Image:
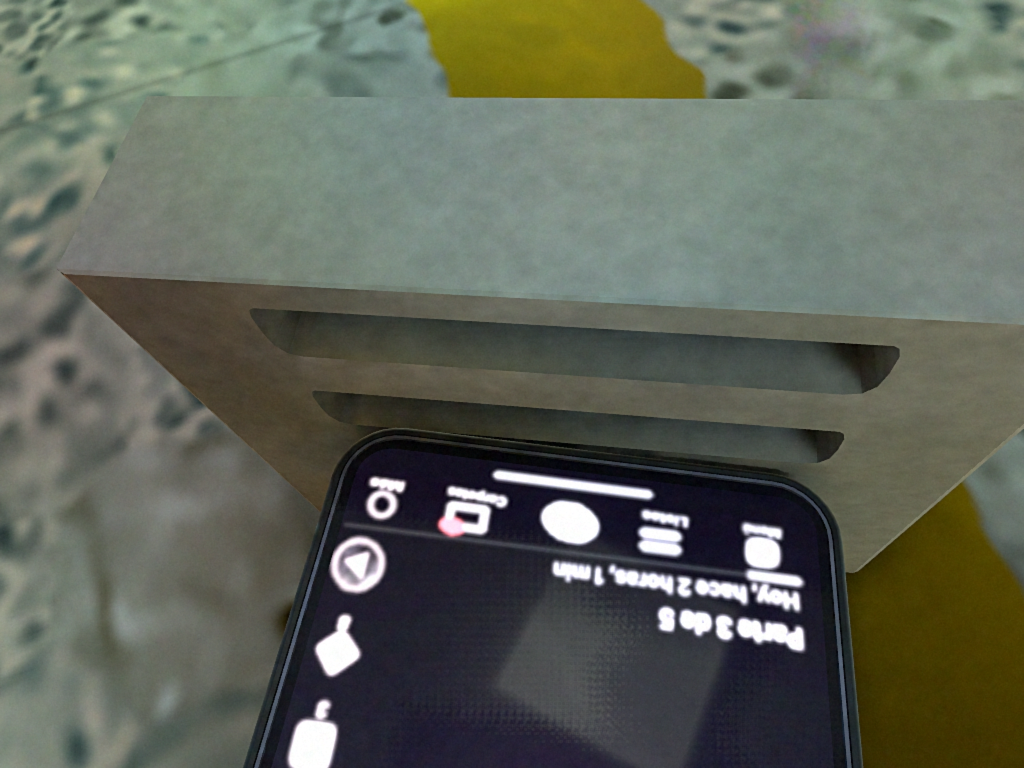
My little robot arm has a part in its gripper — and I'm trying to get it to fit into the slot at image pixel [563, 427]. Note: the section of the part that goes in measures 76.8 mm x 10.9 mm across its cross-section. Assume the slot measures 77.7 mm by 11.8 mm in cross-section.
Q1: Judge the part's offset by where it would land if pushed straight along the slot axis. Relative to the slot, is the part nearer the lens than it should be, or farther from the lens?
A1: Farther

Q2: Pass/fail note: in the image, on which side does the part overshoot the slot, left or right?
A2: Right

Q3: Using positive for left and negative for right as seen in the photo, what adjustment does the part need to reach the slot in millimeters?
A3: +3.8 mm

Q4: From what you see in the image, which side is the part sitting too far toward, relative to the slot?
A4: The right

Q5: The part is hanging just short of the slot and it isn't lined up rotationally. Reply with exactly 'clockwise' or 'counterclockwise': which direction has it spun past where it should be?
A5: clockwise

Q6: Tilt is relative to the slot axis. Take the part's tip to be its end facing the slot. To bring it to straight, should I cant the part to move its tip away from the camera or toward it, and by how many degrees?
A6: Tip toward the camera, 4°

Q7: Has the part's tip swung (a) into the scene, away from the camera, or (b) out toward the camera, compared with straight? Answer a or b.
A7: a
